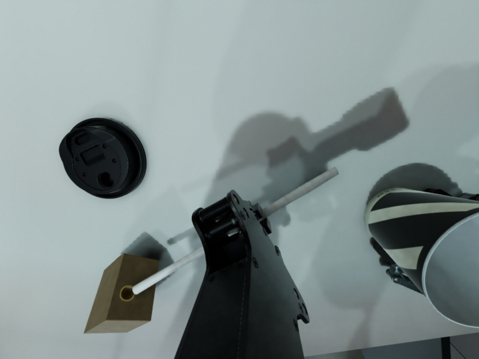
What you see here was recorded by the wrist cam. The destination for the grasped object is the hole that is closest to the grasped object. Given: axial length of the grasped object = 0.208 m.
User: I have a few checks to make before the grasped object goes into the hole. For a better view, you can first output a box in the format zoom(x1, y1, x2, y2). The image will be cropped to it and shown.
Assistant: zoom(80, 230, 180, 330)
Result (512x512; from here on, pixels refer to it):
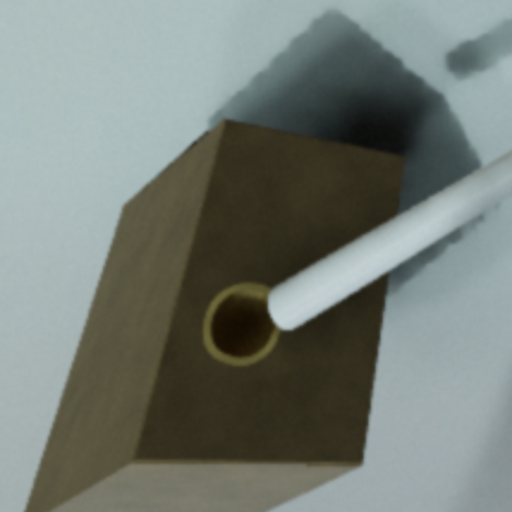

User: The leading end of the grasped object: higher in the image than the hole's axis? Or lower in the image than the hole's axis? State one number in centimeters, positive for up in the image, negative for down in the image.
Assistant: -0.18

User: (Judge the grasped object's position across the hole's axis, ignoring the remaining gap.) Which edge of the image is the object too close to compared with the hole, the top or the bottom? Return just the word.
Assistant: bottom

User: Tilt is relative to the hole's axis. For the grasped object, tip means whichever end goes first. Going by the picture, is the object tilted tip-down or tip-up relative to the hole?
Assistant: tip-down

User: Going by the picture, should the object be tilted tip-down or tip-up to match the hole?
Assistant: tip-up
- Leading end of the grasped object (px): (284, 307)
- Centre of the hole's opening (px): (244, 322)
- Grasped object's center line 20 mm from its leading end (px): (381, 250)
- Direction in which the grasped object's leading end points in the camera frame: [-0.86, 0.52, 0.02]
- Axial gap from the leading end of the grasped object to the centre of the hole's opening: 1.49 cm
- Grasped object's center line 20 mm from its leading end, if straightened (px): (342, 269)
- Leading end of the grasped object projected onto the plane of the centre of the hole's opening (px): (244, 334)
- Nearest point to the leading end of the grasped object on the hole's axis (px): (284, 296)
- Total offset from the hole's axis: 0.19 cm
